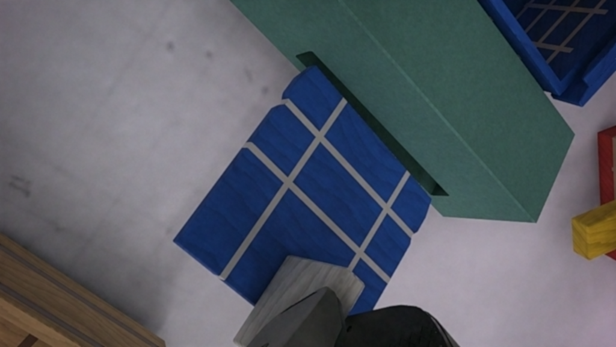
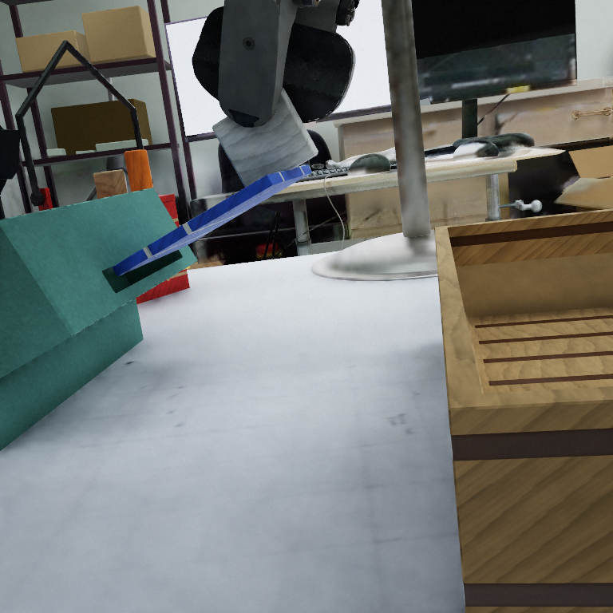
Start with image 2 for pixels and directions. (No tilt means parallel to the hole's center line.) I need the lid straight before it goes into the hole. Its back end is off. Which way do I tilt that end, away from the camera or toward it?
Away from the camera.
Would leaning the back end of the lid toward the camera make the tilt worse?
Yes
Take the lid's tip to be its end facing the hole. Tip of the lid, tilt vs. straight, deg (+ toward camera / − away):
-3°
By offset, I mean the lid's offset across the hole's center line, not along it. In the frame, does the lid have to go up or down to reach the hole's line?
It has to go down in the frame.
